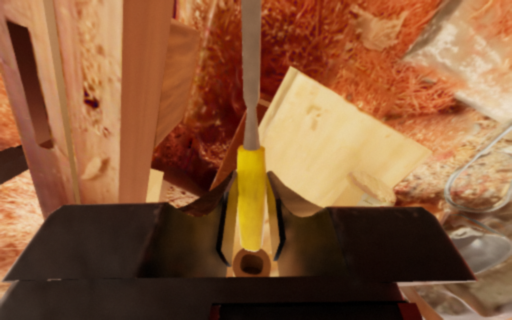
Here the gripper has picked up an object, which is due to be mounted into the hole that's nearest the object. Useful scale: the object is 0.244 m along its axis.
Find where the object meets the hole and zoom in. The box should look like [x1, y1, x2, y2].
[180, 170, 300, 290]
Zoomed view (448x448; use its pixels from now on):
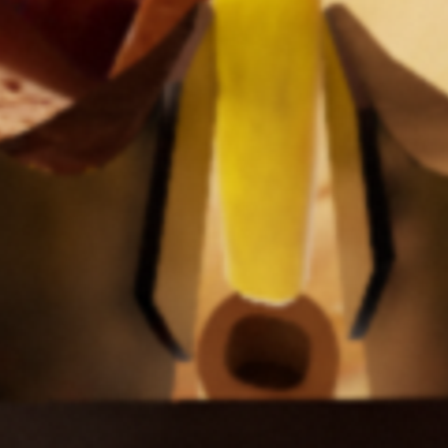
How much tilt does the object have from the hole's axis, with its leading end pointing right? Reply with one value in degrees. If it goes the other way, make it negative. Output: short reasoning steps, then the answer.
Leading end at [267, 282]
50 mm back along its center line: [267, 149]
If it were straight, that would be at [268, 162]
The difference has a component of 0.8 px left
At about 4.14 px/mm, that's 0.8 / 4.14 = 0.2 mm
Its tail end leans asin(0.2 / 50) = 0° that way
=> 0
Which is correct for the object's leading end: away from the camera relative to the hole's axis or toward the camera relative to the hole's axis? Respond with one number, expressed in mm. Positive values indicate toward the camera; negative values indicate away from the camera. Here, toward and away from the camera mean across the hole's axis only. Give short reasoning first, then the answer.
Leading end at [267, 282], hole at [267, 351]
Gap along the axis ≈ 32.5 mm
Pushed straight in, it lands at [267, 342]
Its miss has a component of 8.2 px away from the camera
Scale that way ≈ 3.38 px/mm
Offset = 8.2 / 3.38 = 2.4 mm
=> -2.4
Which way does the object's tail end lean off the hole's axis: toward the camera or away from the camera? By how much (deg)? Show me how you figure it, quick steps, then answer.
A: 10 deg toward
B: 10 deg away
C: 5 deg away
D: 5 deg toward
If it were straight, the object would be seen about 31° from end-on
It's seen about 36° from end-on
Its tail end leans 36 - 31 = 5° away from the camera, so its leading end points toward the camera
=> C
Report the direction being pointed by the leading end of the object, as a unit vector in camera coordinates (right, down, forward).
[-0.01, 0.88, 0.48]
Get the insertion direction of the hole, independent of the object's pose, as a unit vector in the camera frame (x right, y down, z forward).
[-0.02, 0.84, 0.54]
